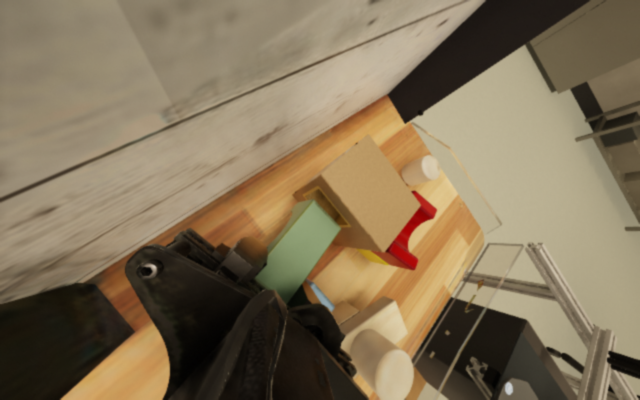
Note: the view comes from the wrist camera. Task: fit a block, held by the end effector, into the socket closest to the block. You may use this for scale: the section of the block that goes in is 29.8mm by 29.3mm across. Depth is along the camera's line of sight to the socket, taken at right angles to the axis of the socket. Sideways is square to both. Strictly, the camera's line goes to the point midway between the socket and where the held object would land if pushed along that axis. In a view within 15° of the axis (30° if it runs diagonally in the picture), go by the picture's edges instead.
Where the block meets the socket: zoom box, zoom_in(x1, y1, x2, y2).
zoom_in(210, 150, 380, 320)
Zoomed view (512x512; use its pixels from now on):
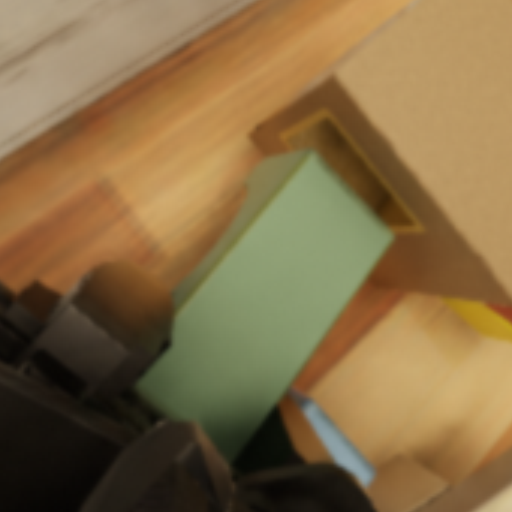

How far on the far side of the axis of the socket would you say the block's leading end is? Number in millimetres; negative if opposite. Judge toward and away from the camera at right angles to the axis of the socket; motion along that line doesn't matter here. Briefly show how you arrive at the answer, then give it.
Leading end at [328, 192], socket at [345, 179]
Gap along the axis ≈ 6.8 mm
Pushed straight in, it lands at [347, 175]
Its miss has a component of 3.8 px toward the camera
Scale that way ≈ 1.45 px/mm
Offset = 3.8 / 1.45 = 2.6 mm
Final answer: -2.6

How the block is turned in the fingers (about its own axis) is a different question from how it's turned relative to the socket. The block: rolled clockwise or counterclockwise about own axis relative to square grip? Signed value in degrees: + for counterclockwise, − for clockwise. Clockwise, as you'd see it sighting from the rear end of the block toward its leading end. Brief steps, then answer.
Across its leading end, its midline runs from [287, 150] to [367, 232]
Square in the fingers, that would run from [285, 151] to [370, 232]
So it's rolled about 6° clockwise
Final answer: -6

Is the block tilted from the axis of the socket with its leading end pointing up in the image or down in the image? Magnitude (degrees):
up, 7°

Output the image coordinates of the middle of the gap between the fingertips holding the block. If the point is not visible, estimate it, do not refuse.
[191, 368]

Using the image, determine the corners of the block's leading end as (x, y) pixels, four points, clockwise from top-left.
[265, 155], [314, 145], [399, 234], [340, 230]

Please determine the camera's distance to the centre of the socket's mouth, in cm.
15.4 cm

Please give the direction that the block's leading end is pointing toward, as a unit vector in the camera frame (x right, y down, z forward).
[0.59, -0.71, 0.38]

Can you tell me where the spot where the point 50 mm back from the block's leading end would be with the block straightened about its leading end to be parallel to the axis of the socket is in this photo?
[169, 344]

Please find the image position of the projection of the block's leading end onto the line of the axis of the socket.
[327, 196]
